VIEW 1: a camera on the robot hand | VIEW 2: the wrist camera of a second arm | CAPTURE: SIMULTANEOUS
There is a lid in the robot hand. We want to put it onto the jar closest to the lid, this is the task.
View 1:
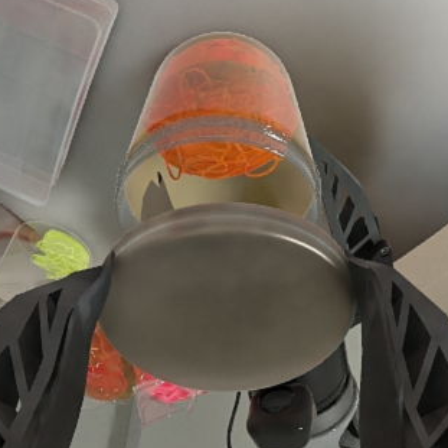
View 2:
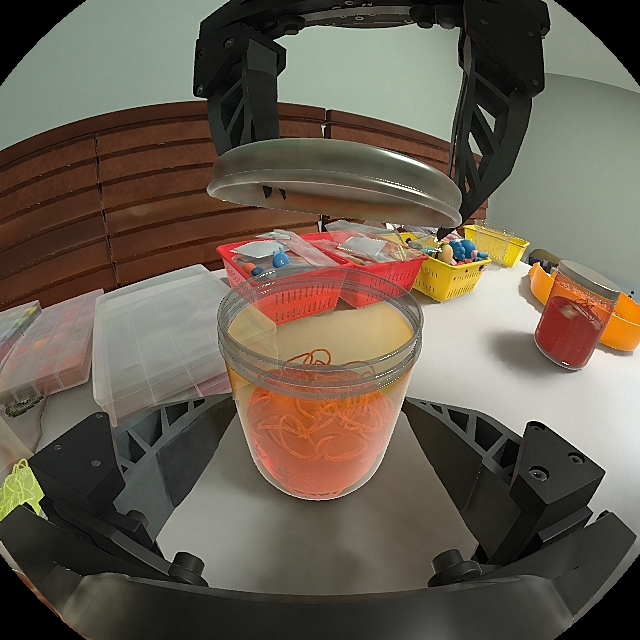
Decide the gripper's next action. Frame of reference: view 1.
Tilt the lid's back end 15° to the far side, pivoting on its leading end. Move the lid 4 mm left and 1 mm to the near side. Then slide it straight on.
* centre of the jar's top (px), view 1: (217, 222)
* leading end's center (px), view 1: (225, 308)
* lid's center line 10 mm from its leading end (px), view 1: (224, 331)
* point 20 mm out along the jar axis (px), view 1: (214, 265)
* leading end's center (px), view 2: (334, 207)
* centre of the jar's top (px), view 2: (321, 299)
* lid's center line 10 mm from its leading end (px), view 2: (337, 179)
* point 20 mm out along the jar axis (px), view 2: (322, 250)
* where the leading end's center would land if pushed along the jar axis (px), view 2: (330, 302)
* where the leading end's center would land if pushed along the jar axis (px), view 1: (227, 224)

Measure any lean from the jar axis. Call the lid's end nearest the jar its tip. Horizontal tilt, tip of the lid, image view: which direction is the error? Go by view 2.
Left

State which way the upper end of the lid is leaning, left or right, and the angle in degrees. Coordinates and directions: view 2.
Right, 5 degrees
